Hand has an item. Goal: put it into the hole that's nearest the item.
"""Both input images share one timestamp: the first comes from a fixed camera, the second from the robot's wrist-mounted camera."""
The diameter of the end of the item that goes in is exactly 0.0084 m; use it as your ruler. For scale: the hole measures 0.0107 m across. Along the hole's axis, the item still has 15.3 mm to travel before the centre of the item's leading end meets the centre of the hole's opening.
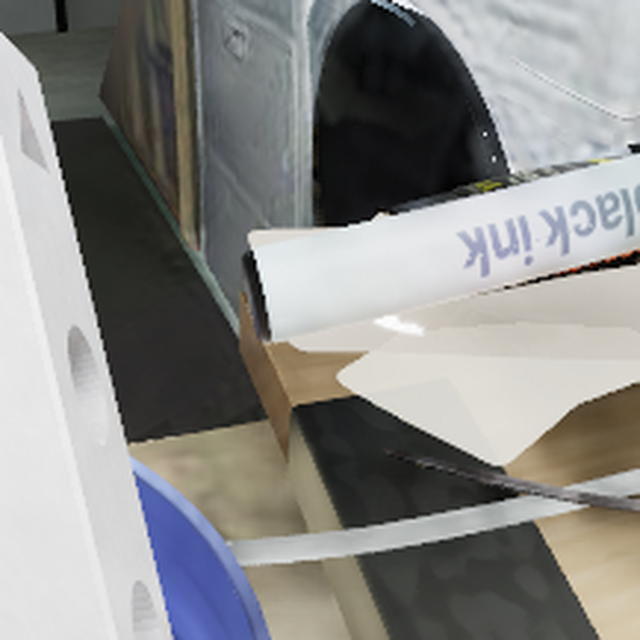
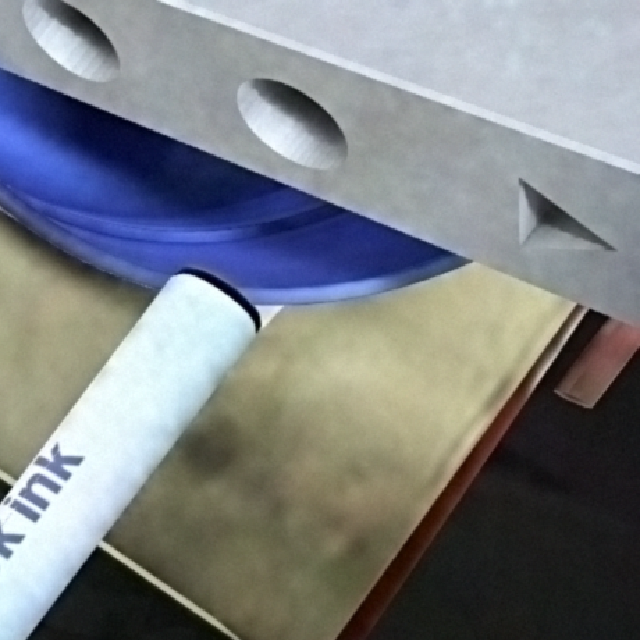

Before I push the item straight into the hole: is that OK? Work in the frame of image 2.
No. Swing the item's tail end 7 degrees to the near side, pivoting on its leading end. Shift the item 3.9 mm left. Then push it straight in.
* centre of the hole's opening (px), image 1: [88, 384]
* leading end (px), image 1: [250, 298]
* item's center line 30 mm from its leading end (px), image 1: [565, 221]
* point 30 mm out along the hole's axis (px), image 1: [426, 290]
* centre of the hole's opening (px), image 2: [291, 124]
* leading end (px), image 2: [222, 294]
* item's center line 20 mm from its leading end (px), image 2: [75, 489]
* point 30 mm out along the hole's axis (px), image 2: [76, 406]
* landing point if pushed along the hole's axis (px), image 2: [331, 150]
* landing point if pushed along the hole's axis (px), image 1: [83, 344]
